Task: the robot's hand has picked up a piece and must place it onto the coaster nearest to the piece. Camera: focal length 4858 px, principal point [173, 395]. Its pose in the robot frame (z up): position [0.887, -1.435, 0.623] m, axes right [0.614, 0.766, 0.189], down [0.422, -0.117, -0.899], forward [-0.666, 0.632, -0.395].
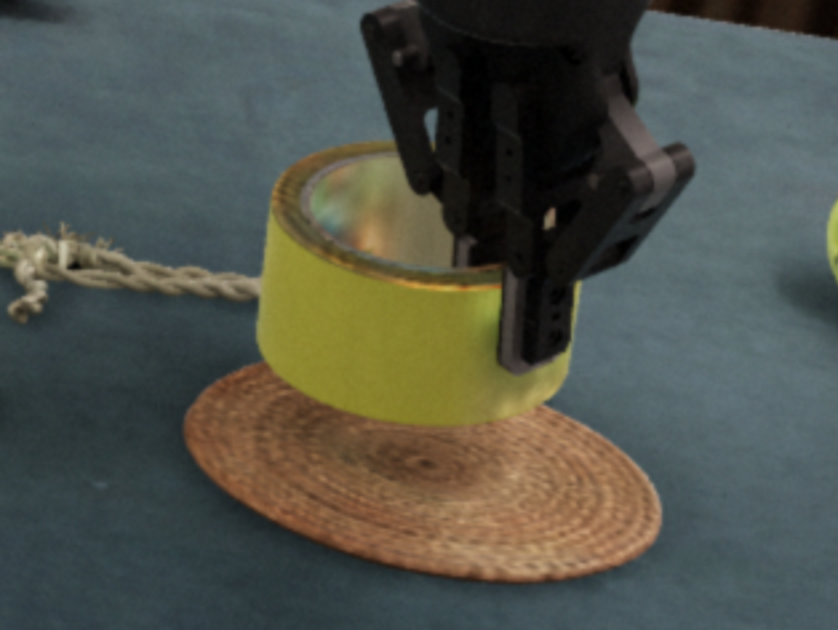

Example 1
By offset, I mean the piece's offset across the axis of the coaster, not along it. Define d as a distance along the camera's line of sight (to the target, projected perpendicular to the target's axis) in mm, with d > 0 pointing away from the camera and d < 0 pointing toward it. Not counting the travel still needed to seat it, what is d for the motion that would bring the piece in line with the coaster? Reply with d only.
-16

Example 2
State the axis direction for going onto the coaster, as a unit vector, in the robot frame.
[0.00, 0.00, -1.00]

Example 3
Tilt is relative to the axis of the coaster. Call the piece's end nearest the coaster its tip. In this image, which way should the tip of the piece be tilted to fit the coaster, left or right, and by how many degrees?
Left, 5 degrees

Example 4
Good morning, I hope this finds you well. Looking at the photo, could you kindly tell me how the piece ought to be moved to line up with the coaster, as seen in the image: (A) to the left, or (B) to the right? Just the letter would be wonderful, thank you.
B

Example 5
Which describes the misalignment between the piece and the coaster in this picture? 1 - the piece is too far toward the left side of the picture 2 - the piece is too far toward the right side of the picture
1

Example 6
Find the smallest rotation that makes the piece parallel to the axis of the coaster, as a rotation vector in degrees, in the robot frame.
[-8, -1, 0]

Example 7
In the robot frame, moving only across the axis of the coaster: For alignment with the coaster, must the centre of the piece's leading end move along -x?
No

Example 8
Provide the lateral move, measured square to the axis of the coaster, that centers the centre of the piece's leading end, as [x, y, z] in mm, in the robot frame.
[19.6, -4.1, 0.0]

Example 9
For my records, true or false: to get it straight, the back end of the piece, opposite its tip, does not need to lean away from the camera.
False

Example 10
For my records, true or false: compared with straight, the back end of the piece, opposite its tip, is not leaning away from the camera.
True

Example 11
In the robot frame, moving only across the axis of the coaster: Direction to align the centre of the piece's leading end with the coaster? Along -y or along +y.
-y

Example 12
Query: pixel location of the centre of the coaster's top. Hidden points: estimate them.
[423, 459]

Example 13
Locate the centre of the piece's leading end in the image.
[412, 348]

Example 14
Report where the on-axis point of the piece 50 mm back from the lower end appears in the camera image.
[429, 210]

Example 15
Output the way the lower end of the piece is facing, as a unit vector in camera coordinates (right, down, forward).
[-0.09, 0.87, 0.49]

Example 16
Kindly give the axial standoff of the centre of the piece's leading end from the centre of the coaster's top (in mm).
30 mm

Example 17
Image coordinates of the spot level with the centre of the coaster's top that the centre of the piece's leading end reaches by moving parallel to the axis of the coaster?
[393, 431]

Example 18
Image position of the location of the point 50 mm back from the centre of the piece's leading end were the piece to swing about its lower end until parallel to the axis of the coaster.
[445, 206]
